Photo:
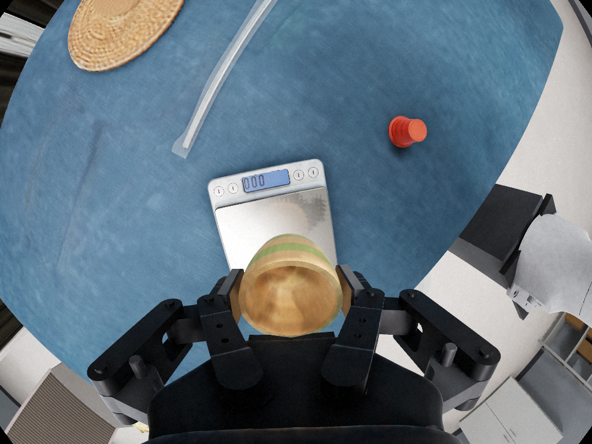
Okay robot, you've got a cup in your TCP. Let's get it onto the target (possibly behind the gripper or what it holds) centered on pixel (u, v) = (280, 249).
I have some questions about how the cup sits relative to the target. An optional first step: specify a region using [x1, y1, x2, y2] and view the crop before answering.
[180, 120, 410, 350]
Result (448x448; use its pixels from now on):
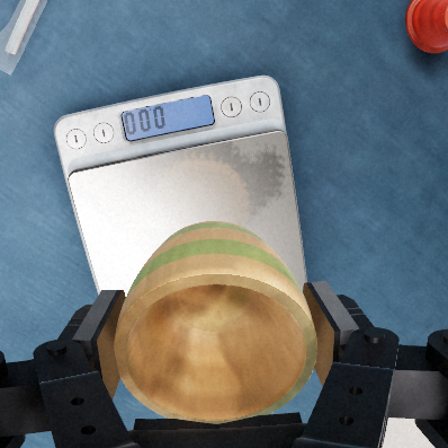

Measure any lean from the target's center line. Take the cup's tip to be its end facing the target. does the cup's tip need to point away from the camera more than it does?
yes

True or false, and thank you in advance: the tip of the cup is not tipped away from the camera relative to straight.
True

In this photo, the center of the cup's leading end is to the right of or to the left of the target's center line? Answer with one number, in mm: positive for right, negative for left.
6

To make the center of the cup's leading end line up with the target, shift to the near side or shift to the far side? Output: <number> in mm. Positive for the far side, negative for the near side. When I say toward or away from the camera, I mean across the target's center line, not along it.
8

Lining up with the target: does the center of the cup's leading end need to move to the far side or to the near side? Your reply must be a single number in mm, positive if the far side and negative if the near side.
8

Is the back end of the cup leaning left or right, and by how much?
Left, 4°

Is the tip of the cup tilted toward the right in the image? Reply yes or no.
yes

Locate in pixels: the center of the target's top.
(196, 252)

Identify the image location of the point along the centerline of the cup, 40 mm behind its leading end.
(216, 349)

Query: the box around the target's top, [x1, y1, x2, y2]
[64, 128, 312, 356]

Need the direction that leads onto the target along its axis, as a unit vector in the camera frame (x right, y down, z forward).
[-0.10, -0.28, 0.96]

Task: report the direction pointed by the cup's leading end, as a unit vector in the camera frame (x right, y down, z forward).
[-0.04, -0.37, 0.93]

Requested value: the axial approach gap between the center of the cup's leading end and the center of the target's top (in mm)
46 mm

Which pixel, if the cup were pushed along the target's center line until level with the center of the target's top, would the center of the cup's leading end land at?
(206, 235)
